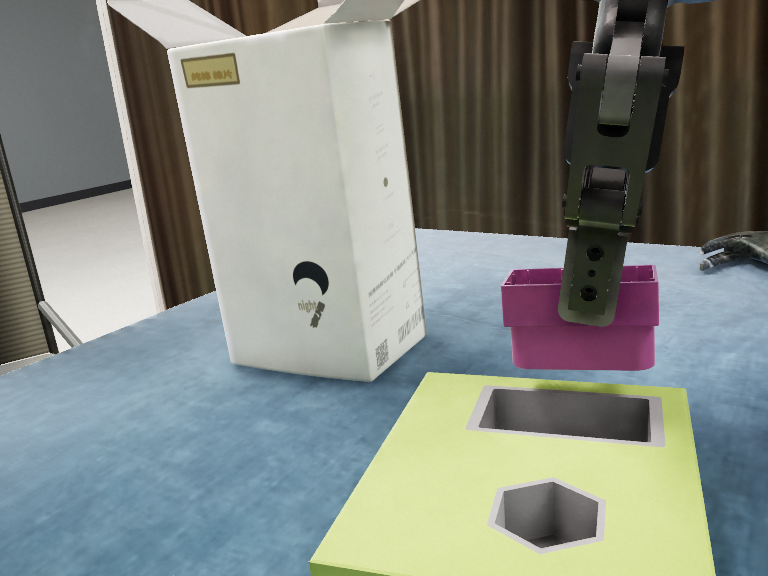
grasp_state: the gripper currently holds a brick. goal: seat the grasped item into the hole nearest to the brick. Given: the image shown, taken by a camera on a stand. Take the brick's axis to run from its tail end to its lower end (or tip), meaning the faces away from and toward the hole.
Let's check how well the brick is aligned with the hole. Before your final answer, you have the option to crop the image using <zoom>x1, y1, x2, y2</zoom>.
<zoom>350, 160, 750, 560</zoom>
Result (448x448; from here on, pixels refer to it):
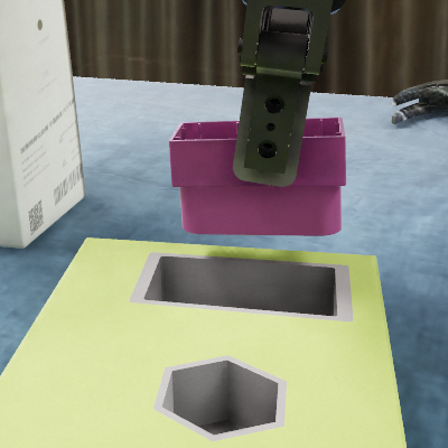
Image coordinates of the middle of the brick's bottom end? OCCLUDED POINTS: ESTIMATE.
(260, 222)
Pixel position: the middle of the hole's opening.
(240, 283)
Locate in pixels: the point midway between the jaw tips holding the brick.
(268, 149)
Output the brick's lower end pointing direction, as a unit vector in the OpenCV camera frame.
[0.11, 0.97, 0.23]
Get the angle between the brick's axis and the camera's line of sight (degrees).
70°
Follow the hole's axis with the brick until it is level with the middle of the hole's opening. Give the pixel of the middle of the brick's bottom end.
(260, 264)
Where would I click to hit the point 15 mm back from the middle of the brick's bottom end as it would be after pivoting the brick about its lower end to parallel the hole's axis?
(260, 187)
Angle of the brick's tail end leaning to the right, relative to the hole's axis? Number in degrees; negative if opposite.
-2
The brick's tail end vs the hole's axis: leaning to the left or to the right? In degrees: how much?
left, 2°
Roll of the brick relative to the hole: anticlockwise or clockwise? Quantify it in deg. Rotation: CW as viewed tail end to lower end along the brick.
0°
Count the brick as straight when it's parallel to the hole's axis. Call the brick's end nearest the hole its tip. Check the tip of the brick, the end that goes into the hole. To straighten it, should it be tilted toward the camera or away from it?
Away from it
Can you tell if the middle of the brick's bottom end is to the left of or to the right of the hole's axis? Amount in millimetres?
right, 7 mm
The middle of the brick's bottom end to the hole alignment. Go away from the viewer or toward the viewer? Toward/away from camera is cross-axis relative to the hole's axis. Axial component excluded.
toward
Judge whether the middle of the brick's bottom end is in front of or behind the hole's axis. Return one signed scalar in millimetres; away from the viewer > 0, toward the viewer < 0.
16
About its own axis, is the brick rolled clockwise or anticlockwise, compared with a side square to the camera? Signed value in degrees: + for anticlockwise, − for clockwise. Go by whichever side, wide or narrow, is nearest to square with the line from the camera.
-4
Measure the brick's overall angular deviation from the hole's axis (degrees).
5°
